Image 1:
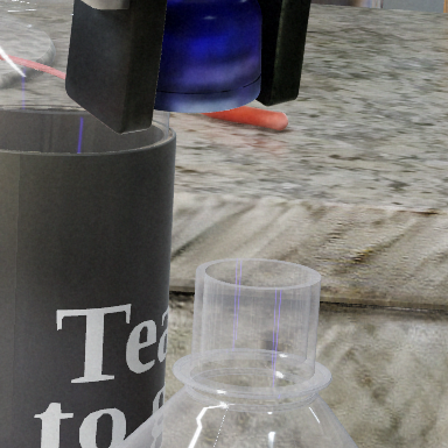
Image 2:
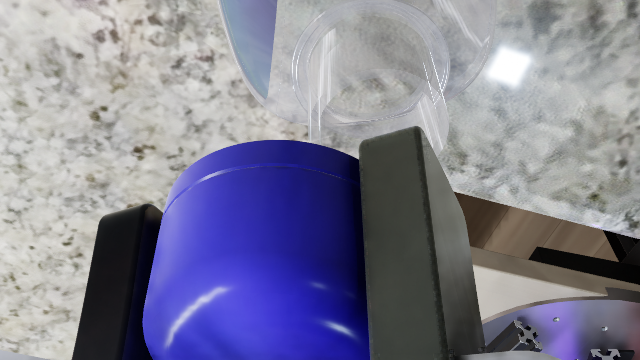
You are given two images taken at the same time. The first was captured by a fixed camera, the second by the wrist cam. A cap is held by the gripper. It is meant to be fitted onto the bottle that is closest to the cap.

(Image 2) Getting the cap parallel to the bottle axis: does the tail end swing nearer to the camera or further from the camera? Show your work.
Leading end at (285, 224)
10 mm back along its center line: (280, 290)
If it were straight, that would be at (283, 282)
The difference has a component of 8.2 px further from the camera
At about 5.87 px/mm, that's 8.2 / 5.87 = 1.4 mm
Its tail end leans asin(1.4 / 10) = 8° that way, so its leading end points nearer to the camera
Final answer: Nearer
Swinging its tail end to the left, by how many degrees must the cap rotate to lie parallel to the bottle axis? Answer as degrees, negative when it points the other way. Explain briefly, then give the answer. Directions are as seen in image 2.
Leading end at (285, 224)
10 mm back along its center line: (280, 290)
If it were straight, that would be at (283, 282)
The difference has a component of 4.0 px to the left
At about 8.48 px/mm, that's 4.0 / 8.48 = 0.5 mm
Its tail end leans asin(0.5 / 10) = 3° that way, so its leading end points to the right
Final answer: -3
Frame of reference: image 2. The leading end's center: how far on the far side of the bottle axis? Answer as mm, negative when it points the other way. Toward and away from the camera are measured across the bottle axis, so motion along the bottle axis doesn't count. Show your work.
Image 2: leading end at (285, 224), bottle at (378, 131)
Image 1: leading end at (183, 88), bottle at (258, 273)
Let g be the gap along the axis, d the offset away from image 2's camera, and s the offset to the right in image 2
s ≈ -14.5 mm
In image 2 it looks 10.3 mm out along the axis: 0.57 g + 0.82 d + 0.09 s = 10.3
In image 1 it looks 36.1 mm out along the axis: 0.97 g - 0.24 d + 0.08 s = 36.1
Solving: g = 35.8 mm, d = -10.7 mm
Final answer: -10.7
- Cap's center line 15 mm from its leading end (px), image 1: (186, 16)
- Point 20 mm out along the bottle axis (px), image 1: (264, 176)
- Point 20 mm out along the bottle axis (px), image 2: (387, 203)
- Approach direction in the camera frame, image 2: [-0.01, -0.62, 0.78]
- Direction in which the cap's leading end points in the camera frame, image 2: [0.03, -0.73, 0.69]
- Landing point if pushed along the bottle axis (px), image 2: (292, 83)
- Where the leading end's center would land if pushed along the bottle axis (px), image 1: (175, 261)
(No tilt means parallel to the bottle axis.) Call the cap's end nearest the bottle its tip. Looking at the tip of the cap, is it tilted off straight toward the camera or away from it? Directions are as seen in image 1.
Away
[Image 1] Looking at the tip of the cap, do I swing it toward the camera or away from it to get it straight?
Toward
